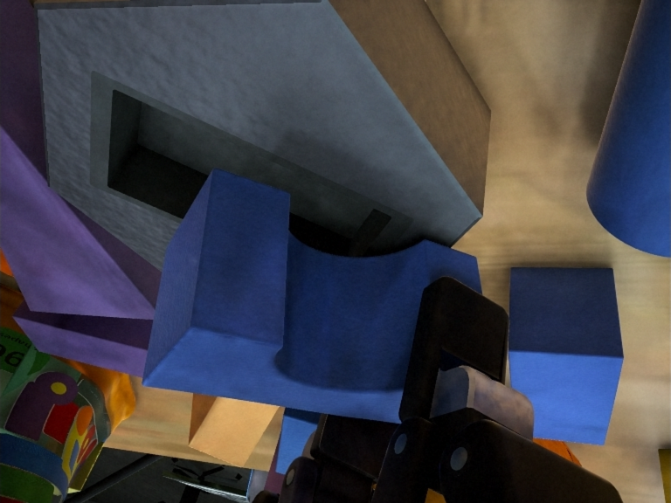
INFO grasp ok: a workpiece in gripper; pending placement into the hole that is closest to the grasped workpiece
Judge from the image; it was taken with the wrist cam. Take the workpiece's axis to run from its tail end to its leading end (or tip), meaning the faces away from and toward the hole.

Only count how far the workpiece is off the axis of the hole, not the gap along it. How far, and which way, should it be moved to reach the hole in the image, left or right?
25.9 mm left
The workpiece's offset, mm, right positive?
25.9 mm
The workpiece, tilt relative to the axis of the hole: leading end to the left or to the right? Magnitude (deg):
15° left
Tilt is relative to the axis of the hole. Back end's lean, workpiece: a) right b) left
a
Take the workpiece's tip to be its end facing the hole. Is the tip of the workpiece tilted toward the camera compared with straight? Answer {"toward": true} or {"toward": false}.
{"toward": true}
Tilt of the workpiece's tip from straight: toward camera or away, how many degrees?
Toward, 3°
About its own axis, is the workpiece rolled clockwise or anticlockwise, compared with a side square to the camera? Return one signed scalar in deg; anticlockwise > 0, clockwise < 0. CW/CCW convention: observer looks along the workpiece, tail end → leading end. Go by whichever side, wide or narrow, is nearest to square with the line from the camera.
-29
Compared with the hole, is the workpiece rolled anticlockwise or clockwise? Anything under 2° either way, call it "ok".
Clockwise
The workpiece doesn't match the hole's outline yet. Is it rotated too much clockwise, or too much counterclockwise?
It's rotated too much clockwise.
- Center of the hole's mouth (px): (241, 201)
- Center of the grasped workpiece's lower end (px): (324, 251)
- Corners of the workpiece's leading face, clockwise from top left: (214, 164), (478, 255), (396, 307), (165, 246)
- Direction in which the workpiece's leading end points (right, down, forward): [0.00, -0.85, 0.52]
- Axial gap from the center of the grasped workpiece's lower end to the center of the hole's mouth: 10.0 mm
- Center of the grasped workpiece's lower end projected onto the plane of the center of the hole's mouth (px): (332, 223)
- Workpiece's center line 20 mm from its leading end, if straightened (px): (305, 313)
